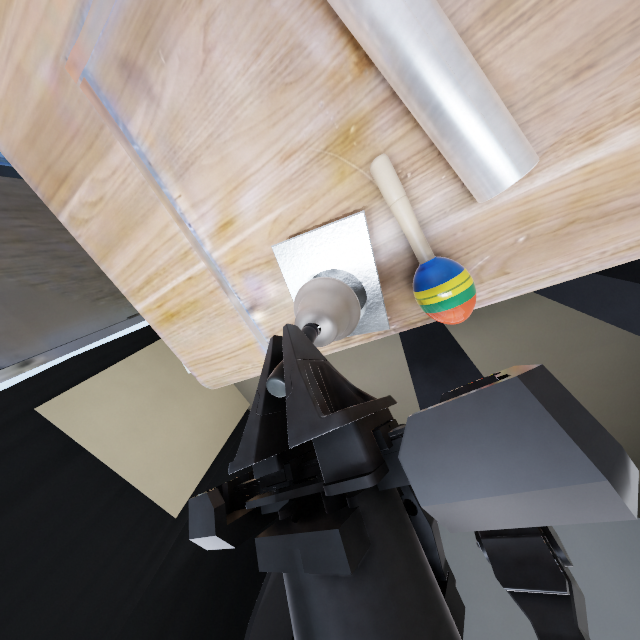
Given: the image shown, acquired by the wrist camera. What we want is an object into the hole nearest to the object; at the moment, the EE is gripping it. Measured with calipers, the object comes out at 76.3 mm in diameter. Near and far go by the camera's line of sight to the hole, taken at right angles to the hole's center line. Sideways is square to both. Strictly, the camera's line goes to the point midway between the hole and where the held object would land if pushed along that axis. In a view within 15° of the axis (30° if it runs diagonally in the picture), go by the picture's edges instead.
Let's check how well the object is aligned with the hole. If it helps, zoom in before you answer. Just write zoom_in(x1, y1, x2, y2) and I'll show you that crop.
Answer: zoom_in(200, 220, 450, 470)
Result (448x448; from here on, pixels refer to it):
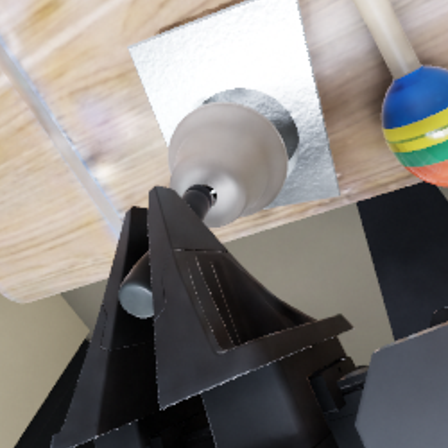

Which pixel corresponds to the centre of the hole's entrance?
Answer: x=241, y=145

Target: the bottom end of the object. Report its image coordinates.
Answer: x=226, y=162

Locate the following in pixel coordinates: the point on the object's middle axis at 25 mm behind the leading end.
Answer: x=216, y=177

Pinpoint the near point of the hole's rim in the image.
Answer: x=265, y=93

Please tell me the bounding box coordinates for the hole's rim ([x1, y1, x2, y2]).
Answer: [187, 87, 299, 195]

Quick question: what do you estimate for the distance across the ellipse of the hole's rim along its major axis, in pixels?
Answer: 114

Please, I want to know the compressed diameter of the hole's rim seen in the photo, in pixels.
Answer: 106

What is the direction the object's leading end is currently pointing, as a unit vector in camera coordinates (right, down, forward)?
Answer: [0.25, -0.37, 0.89]

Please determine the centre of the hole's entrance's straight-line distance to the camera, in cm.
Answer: 23.9 cm

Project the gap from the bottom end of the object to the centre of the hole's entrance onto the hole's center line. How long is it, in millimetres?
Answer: Unclear from this far: probably 4 to 29 mm. A closer look would help.

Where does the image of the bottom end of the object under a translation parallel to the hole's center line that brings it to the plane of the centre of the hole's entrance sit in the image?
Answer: x=232, y=148

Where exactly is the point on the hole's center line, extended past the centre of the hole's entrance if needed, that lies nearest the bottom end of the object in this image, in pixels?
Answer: x=235, y=158

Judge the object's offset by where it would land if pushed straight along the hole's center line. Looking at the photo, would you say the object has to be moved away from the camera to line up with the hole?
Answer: No

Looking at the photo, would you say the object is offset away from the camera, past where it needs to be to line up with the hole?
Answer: Yes

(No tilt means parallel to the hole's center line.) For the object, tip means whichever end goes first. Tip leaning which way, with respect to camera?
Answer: Away from the camera.

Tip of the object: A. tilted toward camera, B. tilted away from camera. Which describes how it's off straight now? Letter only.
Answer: B

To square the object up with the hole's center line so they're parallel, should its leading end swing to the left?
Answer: Yes

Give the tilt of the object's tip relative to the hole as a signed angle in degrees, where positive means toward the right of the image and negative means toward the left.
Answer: +3°
